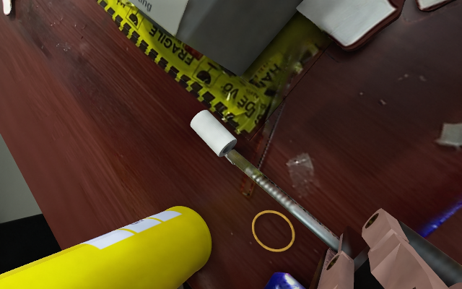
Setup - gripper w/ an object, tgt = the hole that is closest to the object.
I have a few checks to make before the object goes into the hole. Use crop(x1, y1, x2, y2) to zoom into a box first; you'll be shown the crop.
crop(190, 120, 290, 220)
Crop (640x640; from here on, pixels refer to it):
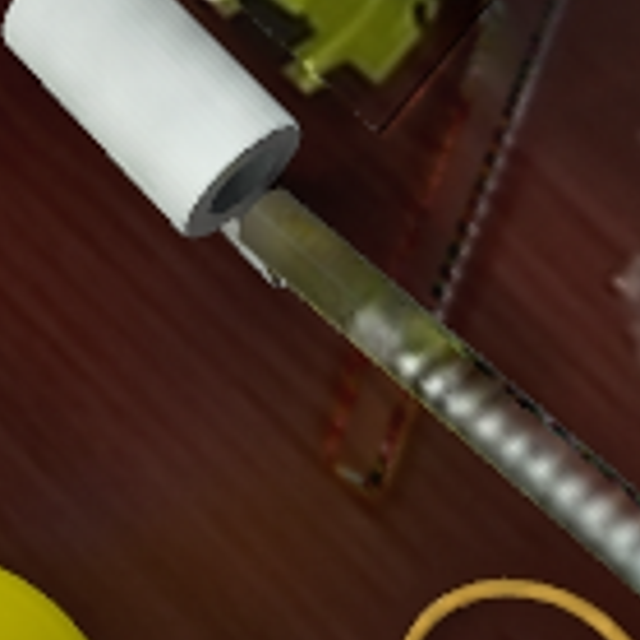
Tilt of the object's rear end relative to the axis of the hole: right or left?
right
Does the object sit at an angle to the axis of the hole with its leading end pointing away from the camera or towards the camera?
away
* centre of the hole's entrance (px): [243, 182]
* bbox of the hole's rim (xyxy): [209, 149, 277, 215]
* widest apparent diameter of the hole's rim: 91 px
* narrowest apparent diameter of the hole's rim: 26 px
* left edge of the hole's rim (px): [210, 214]
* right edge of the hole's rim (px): [276, 150]
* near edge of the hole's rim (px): [234, 172]
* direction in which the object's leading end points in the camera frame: [-0.71, -0.59, 0.39]
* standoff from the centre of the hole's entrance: 4.0 mm
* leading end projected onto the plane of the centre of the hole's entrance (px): [236, 189]
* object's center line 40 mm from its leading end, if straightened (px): [530, 497]
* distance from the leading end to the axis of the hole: 1.1 mm
